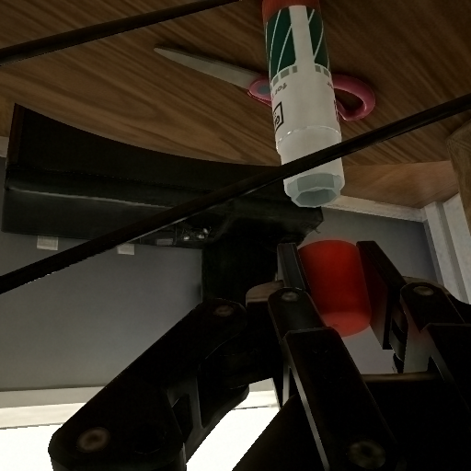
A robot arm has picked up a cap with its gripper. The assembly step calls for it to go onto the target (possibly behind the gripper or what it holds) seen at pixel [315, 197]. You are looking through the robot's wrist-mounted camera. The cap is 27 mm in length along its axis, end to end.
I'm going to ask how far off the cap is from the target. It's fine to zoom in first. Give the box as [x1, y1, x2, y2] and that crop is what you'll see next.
[190, 170, 410, 390]
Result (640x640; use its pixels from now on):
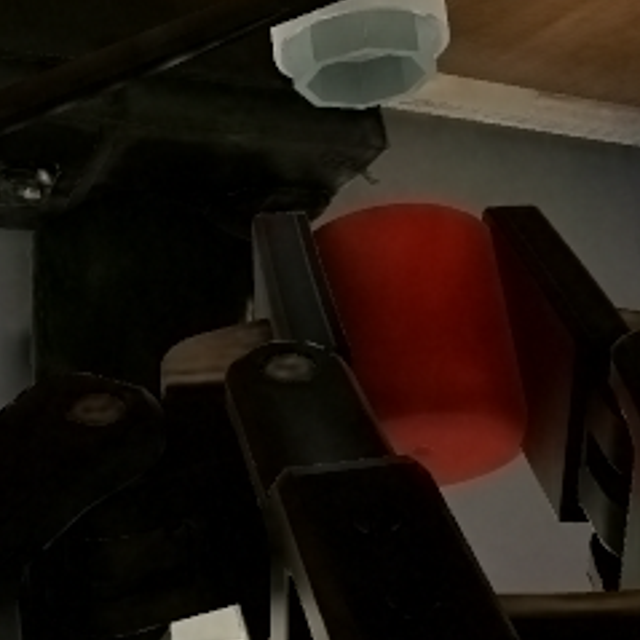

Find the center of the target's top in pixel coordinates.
(365, 79)

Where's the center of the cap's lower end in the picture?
(390, 259)

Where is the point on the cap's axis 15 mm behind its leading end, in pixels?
(408, 364)

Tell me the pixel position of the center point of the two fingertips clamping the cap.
(391, 282)

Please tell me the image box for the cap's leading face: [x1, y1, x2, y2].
[287, 201, 495, 310]

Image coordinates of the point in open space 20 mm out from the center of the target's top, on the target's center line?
(383, 220)

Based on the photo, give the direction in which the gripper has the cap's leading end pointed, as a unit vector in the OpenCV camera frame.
[-0.03, -0.82, 0.57]

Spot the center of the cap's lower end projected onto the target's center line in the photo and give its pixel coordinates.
(388, 255)

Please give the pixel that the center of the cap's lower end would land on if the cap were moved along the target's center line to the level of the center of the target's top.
(367, 84)

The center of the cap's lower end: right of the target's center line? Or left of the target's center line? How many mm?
0.2 mm right

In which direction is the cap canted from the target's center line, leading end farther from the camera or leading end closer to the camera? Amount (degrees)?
14° farther

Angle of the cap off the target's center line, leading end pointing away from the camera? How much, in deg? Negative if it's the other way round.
+14

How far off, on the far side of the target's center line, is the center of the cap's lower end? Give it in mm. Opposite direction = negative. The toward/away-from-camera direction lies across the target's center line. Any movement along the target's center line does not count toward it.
+1.7

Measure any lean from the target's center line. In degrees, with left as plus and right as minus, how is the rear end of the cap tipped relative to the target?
-2°

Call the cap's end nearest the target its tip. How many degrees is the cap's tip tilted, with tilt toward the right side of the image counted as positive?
-2°
